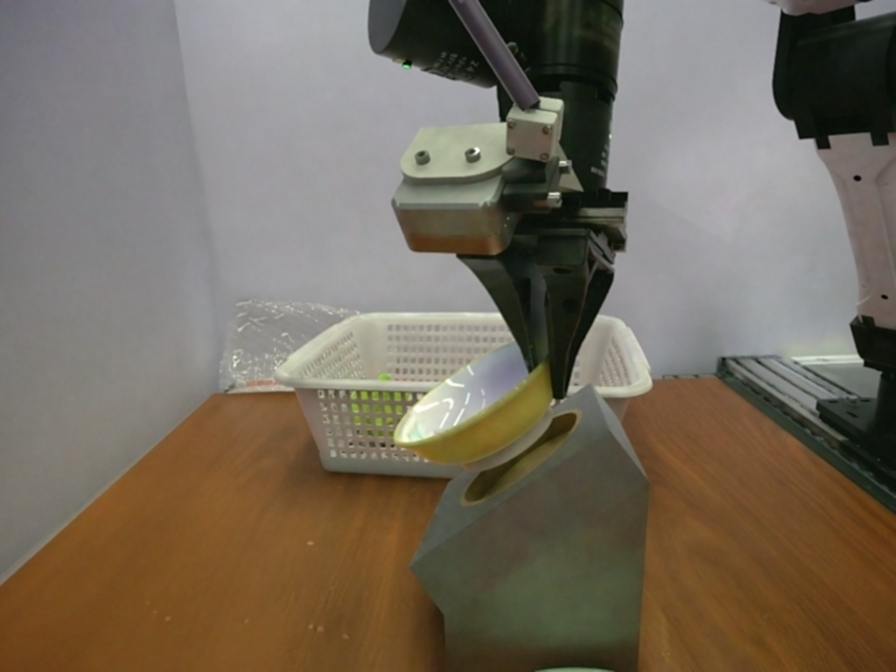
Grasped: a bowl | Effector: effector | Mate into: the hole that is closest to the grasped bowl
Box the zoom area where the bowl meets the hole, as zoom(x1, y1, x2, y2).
zoom(400, 350, 620, 570)
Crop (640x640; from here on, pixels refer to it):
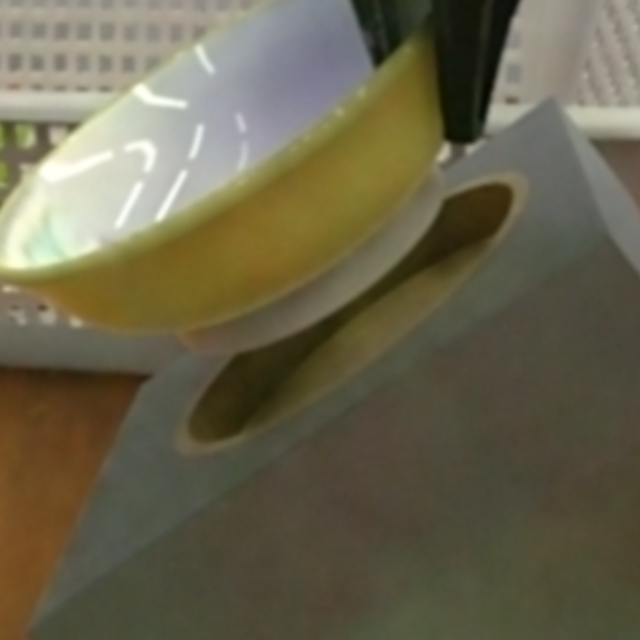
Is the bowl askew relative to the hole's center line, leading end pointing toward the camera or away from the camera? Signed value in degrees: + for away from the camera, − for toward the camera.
10
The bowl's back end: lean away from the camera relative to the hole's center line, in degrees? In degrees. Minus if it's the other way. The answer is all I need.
-10
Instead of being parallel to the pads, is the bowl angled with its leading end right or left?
right
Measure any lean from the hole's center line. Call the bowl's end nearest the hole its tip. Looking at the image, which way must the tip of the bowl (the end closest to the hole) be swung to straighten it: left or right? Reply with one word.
right
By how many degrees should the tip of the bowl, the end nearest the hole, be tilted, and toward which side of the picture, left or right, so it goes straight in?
4° to the right
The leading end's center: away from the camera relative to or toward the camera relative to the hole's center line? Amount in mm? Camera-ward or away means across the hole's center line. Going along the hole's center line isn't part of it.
Hard to tell from this view: probably between 2.0 mm away and 13.0 mm away. A closer look or another angle would help.
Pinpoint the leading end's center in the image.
(311, 255)
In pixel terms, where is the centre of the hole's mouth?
(347, 307)
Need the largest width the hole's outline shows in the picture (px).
405
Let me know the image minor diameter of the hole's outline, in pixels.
93
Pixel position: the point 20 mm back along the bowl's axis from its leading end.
(264, 182)
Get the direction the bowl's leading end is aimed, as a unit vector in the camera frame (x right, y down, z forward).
[0.54, 0.83, 0.16]
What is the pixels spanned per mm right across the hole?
4.6
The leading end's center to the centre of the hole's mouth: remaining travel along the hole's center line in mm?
13.1 mm
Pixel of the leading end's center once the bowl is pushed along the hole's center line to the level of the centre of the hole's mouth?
(347, 302)
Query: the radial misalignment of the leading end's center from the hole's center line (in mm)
4.0
